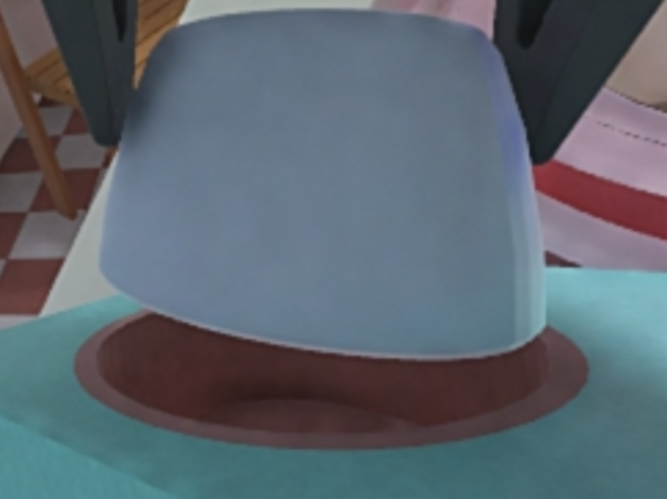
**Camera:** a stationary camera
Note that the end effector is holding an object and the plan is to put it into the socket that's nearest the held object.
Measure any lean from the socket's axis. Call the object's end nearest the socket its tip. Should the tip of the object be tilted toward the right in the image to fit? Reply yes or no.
yes

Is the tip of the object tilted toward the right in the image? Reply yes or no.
no

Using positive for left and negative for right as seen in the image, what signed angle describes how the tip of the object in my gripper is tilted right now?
9.8°
